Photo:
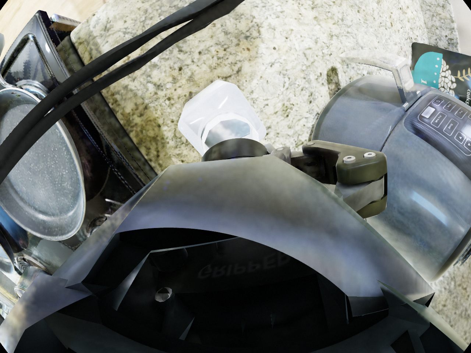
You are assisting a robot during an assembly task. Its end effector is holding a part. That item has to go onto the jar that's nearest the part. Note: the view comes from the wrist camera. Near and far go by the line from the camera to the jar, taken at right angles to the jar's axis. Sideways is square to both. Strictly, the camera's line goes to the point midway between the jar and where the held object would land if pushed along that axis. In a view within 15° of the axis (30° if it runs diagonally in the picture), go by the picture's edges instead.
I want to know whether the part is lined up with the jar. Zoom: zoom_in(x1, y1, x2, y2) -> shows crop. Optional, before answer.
zoom_in(170, 100, 290, 220)
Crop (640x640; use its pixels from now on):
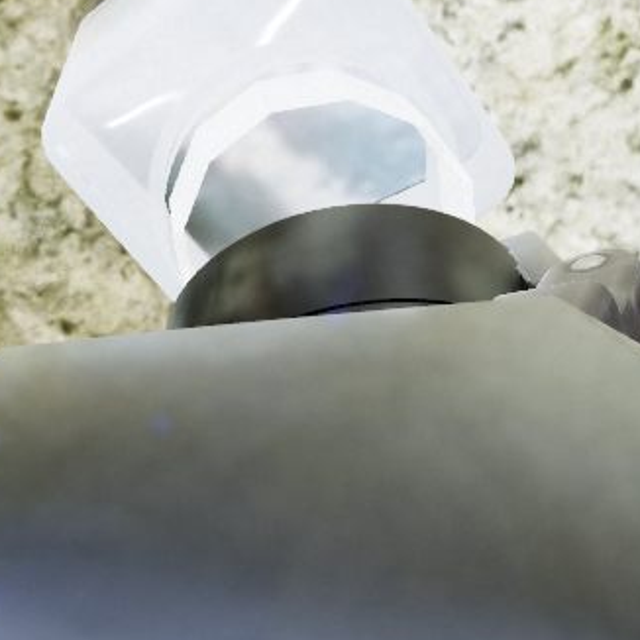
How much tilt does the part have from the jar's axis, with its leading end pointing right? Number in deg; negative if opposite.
10
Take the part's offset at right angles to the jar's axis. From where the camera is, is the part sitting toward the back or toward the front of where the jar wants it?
back
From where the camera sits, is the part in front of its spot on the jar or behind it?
behind
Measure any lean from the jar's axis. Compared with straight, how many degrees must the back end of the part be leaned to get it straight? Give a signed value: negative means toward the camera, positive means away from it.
-23°
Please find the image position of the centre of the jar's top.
(329, 241)
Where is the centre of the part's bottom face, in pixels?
(348, 332)
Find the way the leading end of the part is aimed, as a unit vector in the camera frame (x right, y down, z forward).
[-0.14, -0.82, 0.56]
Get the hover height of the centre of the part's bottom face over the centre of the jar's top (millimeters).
12.4 mm
